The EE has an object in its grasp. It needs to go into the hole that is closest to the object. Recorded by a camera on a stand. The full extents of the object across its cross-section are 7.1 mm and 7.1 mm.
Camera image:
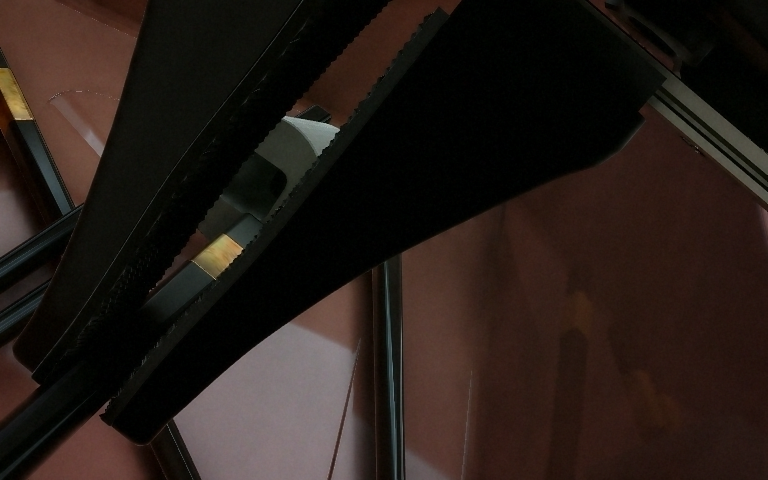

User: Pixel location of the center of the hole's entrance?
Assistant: [252, 185]

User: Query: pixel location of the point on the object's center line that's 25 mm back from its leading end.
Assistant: [213, 266]

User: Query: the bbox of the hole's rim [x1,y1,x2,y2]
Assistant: [213, 144, 291, 226]

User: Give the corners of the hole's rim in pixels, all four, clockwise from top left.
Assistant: [244, 144], [291, 177], [260, 226], [213, 192]

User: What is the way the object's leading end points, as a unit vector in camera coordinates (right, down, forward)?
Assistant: [0.14, -0.24, 0.96]

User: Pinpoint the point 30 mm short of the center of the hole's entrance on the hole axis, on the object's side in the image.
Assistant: [200, 187]

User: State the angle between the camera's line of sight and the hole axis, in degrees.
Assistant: 17.0

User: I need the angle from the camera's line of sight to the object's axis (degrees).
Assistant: 19.9

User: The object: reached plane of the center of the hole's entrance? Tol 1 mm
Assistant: Yes

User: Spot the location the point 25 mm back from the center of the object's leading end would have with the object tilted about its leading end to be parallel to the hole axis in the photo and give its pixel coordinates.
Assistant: [207, 241]

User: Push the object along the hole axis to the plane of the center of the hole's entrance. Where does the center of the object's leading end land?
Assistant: [251, 233]

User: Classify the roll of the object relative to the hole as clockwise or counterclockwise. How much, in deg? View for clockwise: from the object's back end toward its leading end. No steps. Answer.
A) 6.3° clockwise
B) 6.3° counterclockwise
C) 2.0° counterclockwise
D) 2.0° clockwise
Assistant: A

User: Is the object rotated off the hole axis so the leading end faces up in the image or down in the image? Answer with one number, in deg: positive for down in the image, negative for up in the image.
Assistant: -10.3

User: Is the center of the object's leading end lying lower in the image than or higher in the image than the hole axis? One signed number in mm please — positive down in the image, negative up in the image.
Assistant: +9.3

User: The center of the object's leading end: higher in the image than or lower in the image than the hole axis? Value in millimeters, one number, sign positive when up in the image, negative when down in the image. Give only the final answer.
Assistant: -9.3

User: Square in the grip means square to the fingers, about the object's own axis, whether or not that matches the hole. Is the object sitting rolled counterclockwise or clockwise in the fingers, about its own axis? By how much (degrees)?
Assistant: 0.6° counterclockwise

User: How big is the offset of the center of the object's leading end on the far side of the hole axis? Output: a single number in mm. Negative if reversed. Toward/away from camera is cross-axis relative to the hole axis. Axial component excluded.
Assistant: +1.5

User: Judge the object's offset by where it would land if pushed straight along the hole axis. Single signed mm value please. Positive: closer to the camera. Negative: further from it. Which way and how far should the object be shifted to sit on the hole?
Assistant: 1.5

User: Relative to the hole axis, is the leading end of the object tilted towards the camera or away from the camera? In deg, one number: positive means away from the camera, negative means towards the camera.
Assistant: +1.0

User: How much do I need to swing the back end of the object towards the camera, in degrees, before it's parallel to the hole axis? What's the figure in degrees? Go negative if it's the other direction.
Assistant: -1.0
